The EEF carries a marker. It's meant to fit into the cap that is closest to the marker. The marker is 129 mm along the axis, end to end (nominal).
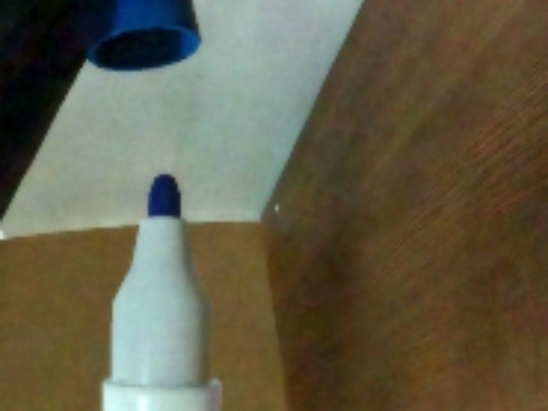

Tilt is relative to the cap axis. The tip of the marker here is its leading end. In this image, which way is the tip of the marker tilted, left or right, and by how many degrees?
Right, 9 degrees
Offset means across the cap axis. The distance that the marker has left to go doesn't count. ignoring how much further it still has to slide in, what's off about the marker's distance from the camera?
it's too close
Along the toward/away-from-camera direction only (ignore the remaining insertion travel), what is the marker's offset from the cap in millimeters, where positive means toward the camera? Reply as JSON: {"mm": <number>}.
{"mm": 3.7}
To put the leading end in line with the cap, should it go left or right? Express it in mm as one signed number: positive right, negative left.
+0.2
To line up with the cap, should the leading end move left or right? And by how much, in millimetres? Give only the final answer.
Right, 0.2 mm
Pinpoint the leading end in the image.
(164, 173)
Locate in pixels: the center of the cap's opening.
(144, 49)
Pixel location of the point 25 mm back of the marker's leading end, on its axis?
(162, 360)
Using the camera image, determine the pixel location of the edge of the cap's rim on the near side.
(140, 28)
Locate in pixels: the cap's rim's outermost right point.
(194, 43)
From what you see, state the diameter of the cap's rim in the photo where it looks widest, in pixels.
101 px
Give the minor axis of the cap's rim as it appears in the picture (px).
39 px
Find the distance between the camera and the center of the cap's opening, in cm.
8.5 cm
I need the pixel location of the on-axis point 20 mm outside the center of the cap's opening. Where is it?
(166, 174)
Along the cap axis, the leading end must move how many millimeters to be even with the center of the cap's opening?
20.6 mm
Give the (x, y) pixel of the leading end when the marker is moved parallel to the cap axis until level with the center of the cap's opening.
(140, 38)
